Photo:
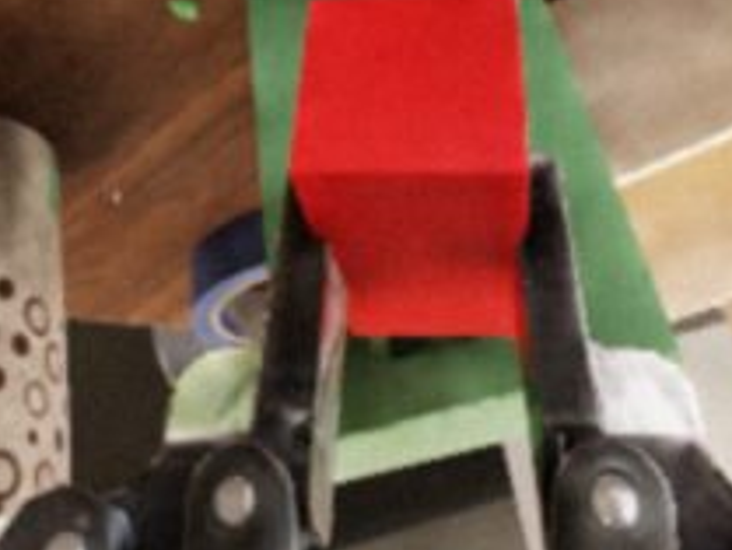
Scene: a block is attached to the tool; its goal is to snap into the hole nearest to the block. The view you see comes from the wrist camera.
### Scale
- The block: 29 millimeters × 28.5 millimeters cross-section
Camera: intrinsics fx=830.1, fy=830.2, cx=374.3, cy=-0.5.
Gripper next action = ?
Tilt the block's back end 11° left, pivoting on its leading end. Roll it 12° counterclockwise, as seen from its back end. Move the block 4.3 mm up in the image. Then guide it straight in.
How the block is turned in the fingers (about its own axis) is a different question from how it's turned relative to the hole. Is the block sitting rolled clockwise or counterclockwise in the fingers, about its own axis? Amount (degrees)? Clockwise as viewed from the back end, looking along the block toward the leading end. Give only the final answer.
clockwise, 1°
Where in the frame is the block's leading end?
[435, 257]
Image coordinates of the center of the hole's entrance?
[442, 253]
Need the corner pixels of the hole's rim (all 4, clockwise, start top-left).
[348, 200], [505, 154], [553, 316], [373, 365]
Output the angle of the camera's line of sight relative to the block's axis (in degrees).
23°
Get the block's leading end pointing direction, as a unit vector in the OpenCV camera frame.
[0.11, 0.64, 0.76]
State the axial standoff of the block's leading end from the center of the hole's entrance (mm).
9.4 mm
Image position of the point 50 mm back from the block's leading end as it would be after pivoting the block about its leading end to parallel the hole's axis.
[347, 126]
